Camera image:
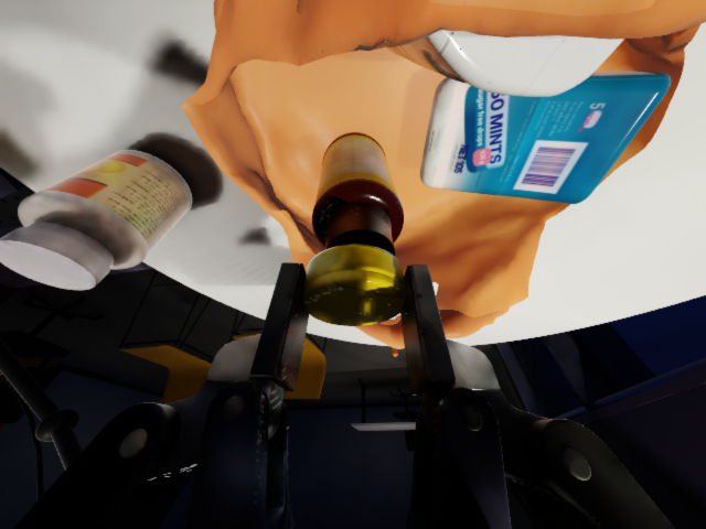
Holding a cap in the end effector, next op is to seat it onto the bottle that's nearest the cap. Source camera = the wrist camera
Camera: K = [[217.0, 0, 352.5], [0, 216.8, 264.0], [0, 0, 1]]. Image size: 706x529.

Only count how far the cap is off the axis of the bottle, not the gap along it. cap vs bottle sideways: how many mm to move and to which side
3 mm, right
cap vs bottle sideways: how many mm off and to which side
3 mm, left
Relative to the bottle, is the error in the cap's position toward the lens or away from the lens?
Toward the lens
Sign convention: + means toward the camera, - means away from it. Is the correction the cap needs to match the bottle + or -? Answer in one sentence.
The correction is -.
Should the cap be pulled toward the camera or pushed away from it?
pushed
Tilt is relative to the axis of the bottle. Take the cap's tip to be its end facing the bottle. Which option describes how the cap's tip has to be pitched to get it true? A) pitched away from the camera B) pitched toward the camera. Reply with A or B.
A
